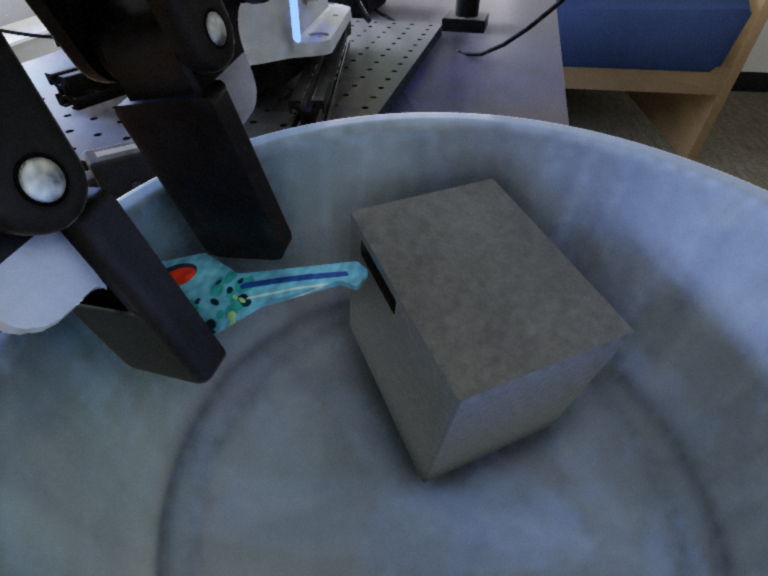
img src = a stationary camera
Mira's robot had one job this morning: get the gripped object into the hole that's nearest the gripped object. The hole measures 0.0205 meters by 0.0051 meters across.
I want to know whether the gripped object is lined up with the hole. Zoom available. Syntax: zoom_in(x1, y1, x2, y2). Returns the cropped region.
zoom_in(140, 120, 500, 480)
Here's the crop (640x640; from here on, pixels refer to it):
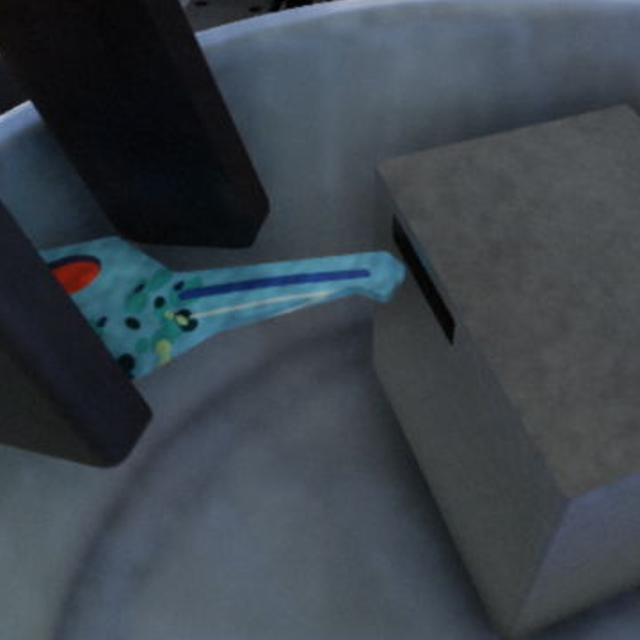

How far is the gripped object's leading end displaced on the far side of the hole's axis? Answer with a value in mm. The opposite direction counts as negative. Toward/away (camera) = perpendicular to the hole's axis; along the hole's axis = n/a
1.7

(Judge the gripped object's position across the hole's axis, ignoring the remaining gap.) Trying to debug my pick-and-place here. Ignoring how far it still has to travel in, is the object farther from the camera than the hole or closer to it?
Farther

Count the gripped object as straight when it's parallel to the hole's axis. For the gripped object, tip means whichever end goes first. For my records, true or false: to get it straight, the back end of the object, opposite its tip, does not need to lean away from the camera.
True

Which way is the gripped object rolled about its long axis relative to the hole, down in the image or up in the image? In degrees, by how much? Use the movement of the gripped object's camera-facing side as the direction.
1° down

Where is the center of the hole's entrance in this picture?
(421, 276)

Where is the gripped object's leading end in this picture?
(404, 268)

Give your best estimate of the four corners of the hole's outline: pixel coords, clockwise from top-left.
(393, 211), (455, 322), (452, 347), (392, 237)

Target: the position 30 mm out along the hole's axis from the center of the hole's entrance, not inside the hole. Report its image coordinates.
(191, 342)

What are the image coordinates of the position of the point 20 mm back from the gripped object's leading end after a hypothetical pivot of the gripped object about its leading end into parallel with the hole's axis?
(257, 309)

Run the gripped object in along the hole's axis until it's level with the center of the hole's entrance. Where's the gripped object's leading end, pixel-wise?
(414, 265)

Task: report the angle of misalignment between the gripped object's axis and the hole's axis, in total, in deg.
7

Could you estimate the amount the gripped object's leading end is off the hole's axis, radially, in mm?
2.3
